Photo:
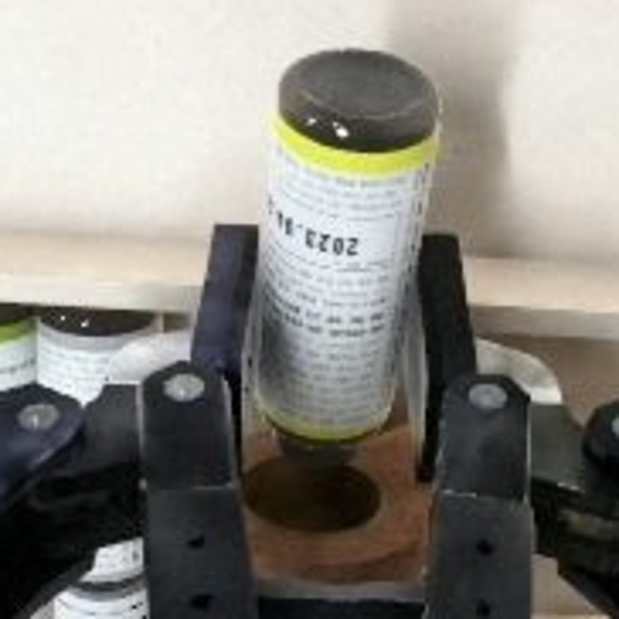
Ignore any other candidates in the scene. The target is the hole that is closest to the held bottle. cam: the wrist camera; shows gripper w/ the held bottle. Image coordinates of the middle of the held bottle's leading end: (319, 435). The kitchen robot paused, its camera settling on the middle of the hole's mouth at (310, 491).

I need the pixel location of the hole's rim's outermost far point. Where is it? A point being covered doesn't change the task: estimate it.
(315, 455)

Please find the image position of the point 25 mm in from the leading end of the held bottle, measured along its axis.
(332, 327)

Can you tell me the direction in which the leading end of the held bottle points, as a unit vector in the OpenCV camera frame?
[-0.11, 0.74, 0.67]

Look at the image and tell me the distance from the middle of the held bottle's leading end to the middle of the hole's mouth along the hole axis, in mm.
15.2

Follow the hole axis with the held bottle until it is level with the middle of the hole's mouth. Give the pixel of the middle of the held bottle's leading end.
(309, 507)

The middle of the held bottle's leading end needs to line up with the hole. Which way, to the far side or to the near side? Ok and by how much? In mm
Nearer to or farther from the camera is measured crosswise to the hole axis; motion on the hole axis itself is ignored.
5.3 mm to the far side

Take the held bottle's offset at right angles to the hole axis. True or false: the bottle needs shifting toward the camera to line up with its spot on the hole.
False

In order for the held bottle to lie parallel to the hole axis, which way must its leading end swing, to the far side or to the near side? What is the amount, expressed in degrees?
15° to the near side

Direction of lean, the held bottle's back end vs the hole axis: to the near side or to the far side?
near side
